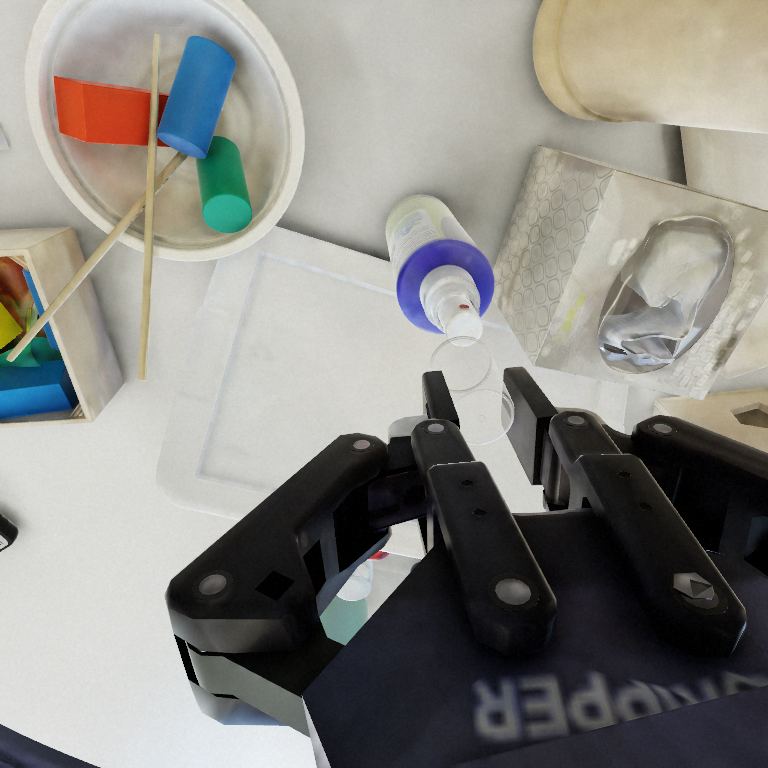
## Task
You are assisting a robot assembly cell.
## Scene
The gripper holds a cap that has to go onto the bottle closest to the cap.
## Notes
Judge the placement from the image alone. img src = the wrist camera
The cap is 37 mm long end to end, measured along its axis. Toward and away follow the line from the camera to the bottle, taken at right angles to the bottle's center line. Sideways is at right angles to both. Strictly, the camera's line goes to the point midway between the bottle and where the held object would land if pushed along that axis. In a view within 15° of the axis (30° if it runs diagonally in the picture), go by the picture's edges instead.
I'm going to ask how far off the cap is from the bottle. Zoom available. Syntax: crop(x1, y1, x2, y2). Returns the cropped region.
crop(370, 240, 560, 430)
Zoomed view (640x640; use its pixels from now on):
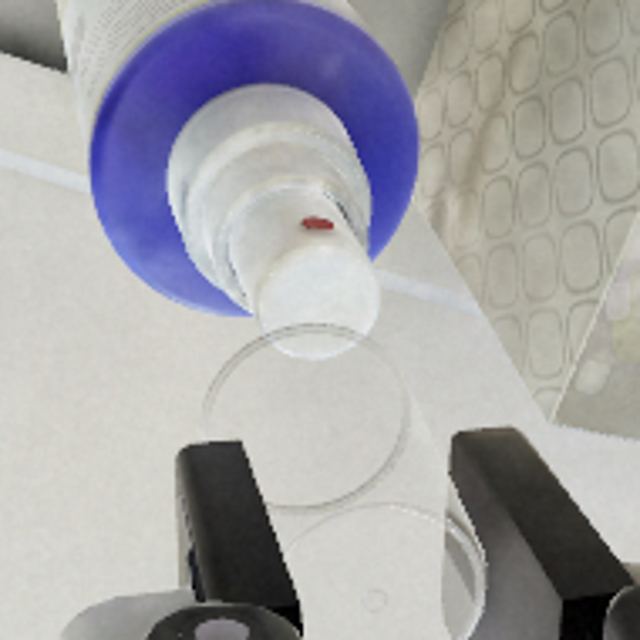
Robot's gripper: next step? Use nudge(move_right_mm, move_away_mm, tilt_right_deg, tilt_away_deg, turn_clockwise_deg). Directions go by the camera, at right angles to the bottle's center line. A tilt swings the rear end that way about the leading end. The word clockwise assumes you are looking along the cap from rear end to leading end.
nudge(6.6, 3.5, 0, 1, 0)
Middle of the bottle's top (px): (319, 303)
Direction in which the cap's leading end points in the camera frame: [-0.04, -0.47, 0.88]
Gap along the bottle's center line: 33 mm
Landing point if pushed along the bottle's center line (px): (260, 301)
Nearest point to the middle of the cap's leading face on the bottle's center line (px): (372, 423)
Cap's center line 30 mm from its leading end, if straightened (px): (359, 565)
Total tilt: 1°
